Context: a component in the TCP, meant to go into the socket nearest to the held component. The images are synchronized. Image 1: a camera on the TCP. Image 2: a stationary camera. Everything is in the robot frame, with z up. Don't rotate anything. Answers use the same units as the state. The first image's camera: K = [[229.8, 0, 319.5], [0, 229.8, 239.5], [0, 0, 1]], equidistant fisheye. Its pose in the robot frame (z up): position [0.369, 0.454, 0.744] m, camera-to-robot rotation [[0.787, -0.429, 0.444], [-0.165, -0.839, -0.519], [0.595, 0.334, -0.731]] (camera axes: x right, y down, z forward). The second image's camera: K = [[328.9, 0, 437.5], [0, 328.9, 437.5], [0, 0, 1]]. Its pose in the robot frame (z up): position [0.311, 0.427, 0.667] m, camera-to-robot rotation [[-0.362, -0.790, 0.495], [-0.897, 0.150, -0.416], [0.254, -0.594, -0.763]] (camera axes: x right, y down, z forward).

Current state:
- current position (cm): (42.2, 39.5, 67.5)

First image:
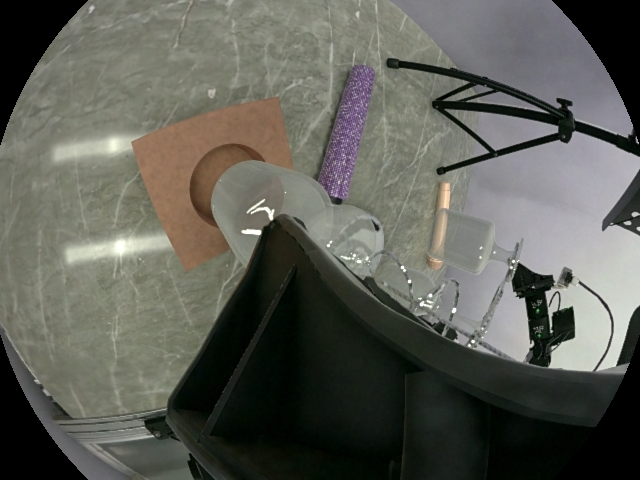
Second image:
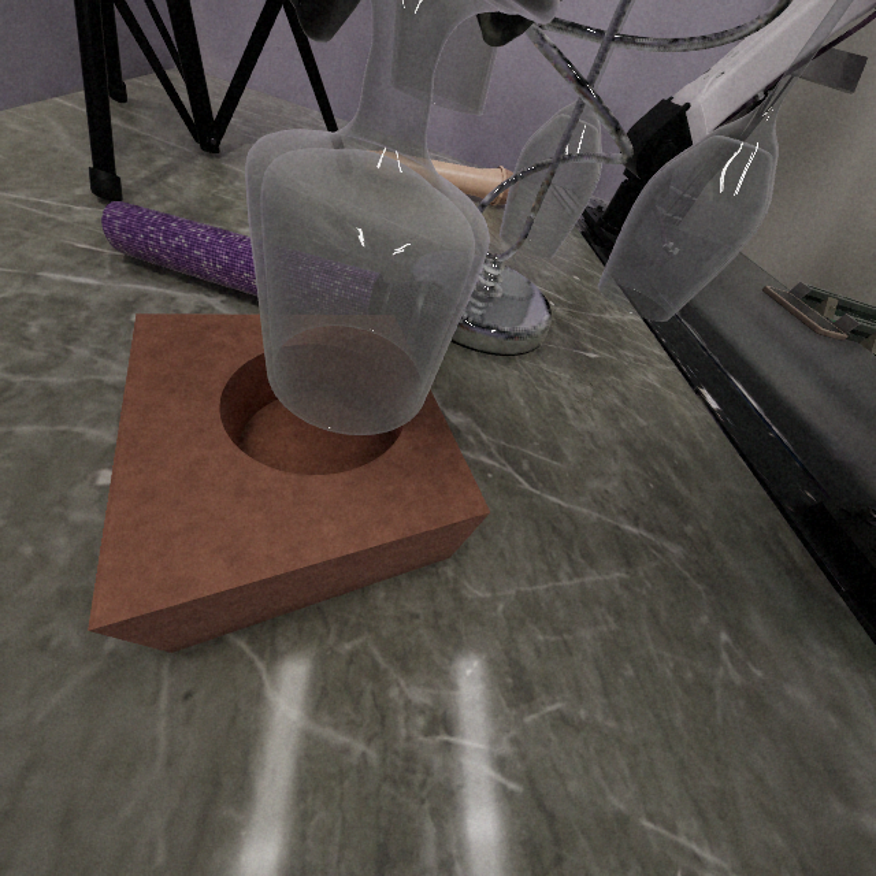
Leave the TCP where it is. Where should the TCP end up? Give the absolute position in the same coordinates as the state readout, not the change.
(42.2, 39.5, 67.5)
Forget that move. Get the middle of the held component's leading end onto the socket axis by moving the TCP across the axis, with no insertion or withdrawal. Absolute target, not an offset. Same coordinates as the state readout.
(41.2, 41.0, 67.5)
